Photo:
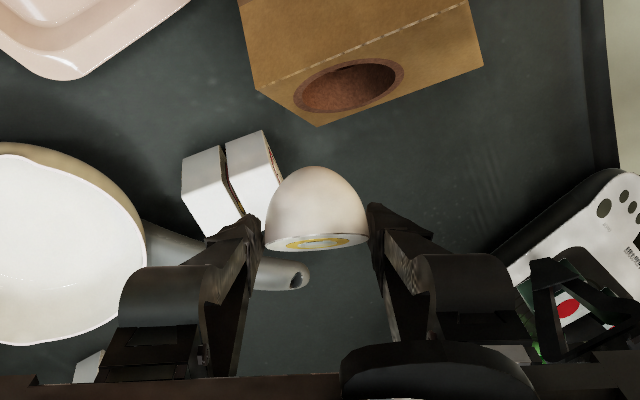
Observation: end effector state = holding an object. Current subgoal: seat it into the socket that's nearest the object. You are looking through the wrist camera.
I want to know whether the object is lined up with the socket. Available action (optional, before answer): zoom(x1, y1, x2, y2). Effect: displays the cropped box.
zoom(160, 10, 550, 400)
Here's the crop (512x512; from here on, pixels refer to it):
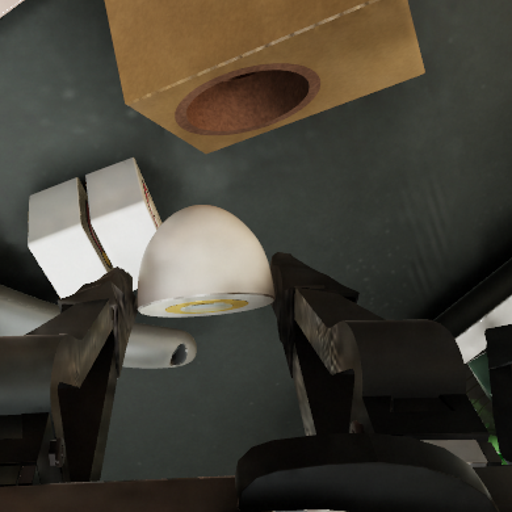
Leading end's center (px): x=198, y=207
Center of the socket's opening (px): x=247, y=103
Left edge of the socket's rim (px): x=186, y=117
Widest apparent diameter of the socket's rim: 126 px
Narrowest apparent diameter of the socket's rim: 53 px
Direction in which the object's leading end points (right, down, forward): [-0.08, -0.97, 0.23]
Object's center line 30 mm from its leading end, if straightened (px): x=220, y=305
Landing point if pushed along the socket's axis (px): x=179, y=117
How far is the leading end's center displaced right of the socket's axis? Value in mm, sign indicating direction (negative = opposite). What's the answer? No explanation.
-21.4
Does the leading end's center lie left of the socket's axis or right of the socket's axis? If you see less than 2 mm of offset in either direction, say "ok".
Left
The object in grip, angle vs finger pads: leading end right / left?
Left
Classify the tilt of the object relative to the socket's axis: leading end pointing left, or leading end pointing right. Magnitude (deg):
Right, 7°
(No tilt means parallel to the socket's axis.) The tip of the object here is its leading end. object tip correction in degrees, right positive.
-7
